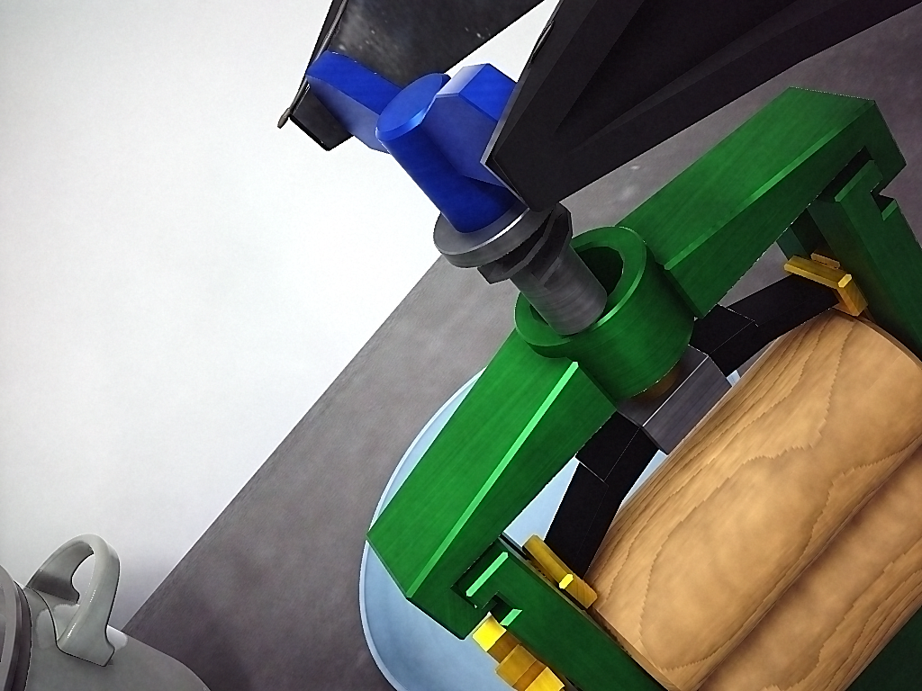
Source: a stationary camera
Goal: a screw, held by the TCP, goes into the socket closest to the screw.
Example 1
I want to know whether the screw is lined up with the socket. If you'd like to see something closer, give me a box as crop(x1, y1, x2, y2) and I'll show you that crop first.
crop(400, 120, 730, 450)
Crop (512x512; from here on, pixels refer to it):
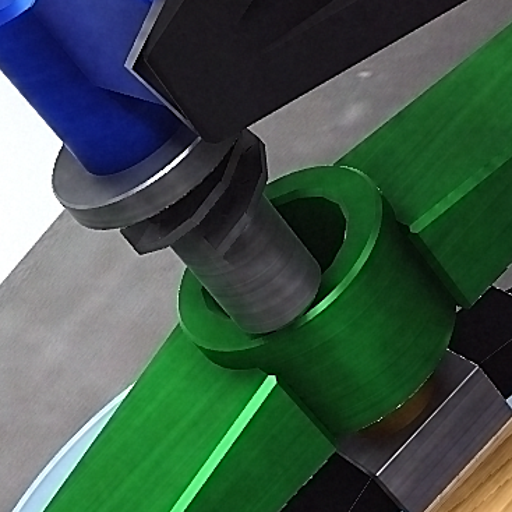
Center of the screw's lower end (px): x=283, y=302
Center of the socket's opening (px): x=273, y=253
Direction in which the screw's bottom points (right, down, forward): [0.59, 0.62, 0.52]

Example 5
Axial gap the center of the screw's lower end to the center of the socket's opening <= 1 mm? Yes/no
Yes
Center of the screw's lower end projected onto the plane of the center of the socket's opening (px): x=286, y=305

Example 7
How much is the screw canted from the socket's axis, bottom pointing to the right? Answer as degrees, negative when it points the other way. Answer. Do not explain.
-0.9

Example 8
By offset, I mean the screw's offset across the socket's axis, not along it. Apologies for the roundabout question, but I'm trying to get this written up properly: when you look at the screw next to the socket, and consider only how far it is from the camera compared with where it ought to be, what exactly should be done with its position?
Move it farther from the camera

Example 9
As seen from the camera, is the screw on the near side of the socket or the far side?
near
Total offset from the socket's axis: 11 mm
